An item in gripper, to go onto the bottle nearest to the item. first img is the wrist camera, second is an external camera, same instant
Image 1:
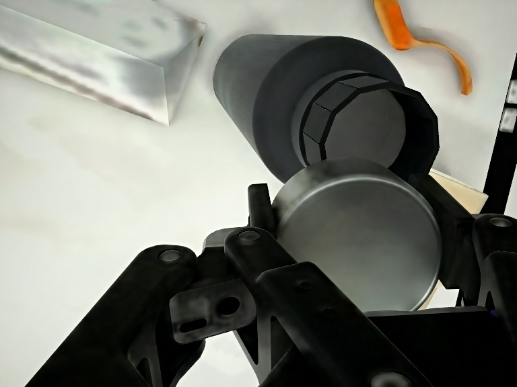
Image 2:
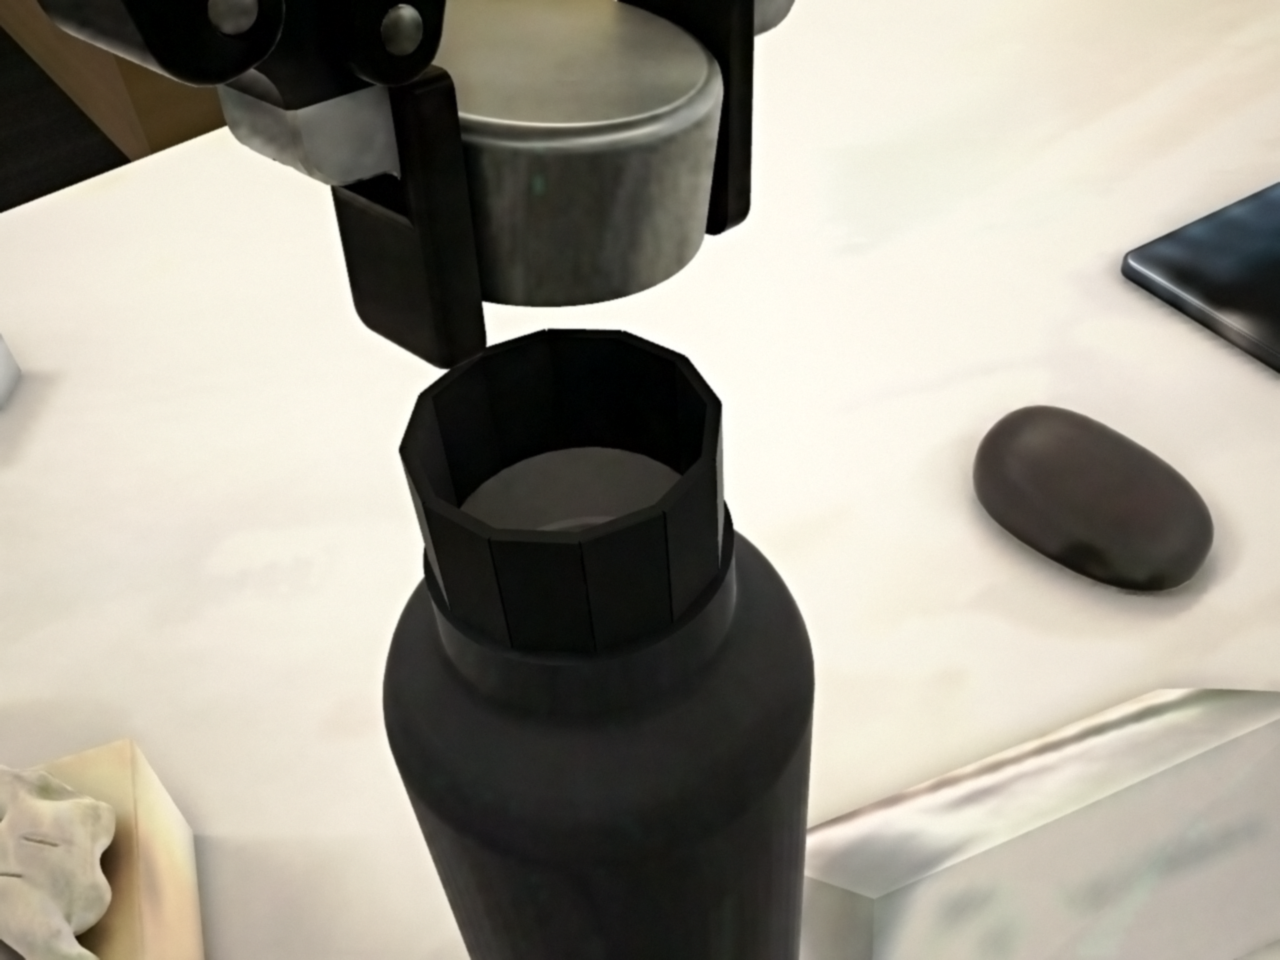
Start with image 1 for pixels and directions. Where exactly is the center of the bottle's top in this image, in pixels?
(381, 146)
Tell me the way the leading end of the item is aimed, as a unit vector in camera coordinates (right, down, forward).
[-0.02, -0.26, 0.97]
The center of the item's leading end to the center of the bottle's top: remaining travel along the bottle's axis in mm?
14.4 mm
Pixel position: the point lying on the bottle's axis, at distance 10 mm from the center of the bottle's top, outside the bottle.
(393, 153)
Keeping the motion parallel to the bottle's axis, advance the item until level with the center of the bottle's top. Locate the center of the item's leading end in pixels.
(328, 216)
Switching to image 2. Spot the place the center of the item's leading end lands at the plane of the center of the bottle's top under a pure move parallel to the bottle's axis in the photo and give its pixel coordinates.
(545, 294)
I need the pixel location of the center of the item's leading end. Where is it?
(533, 213)
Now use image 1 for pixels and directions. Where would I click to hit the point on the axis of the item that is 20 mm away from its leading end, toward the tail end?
(354, 255)
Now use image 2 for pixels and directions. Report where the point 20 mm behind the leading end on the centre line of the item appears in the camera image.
(537, 79)
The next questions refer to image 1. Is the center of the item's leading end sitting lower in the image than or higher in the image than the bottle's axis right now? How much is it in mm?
lower, 24.5 mm
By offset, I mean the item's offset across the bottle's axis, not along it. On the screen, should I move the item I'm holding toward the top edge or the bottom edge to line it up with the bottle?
top
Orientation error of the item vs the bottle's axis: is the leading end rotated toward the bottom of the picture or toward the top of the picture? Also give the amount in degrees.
down, 3°
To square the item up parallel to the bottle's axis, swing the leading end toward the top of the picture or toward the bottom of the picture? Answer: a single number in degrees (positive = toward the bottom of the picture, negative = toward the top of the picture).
-3
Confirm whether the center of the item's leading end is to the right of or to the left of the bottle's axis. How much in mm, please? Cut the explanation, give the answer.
left, 17.6 mm
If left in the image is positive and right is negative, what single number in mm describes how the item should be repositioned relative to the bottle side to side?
-17.6 mm
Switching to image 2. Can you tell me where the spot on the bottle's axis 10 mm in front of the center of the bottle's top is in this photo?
(552, 367)
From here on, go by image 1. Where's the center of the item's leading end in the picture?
(342, 231)
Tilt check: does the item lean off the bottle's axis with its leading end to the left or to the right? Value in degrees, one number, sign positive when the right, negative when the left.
9
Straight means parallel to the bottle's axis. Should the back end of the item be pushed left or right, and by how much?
Right, 9°
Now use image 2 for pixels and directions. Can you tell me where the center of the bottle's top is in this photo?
(561, 424)
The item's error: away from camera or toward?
Away from the camera.
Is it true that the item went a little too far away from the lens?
Yes
